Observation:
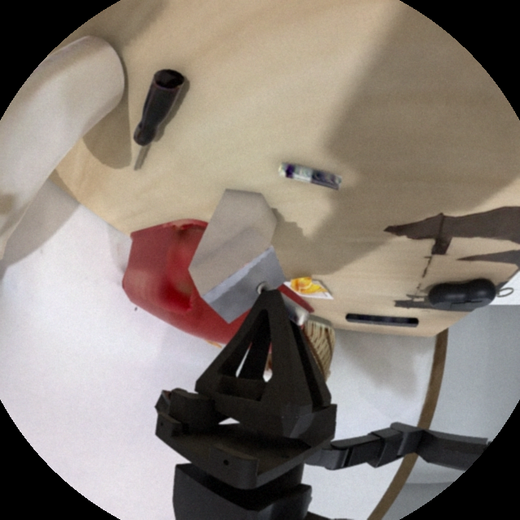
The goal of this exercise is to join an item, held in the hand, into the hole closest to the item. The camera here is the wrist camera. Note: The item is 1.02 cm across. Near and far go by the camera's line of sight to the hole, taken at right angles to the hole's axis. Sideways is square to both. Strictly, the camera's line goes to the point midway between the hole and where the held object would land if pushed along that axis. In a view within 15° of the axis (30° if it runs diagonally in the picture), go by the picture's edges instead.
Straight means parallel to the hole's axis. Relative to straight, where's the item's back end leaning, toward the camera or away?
It's leaning toward the camera.
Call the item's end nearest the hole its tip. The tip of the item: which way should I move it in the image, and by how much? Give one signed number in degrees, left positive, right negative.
-8°
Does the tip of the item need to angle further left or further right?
Further right
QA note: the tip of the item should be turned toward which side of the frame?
Right
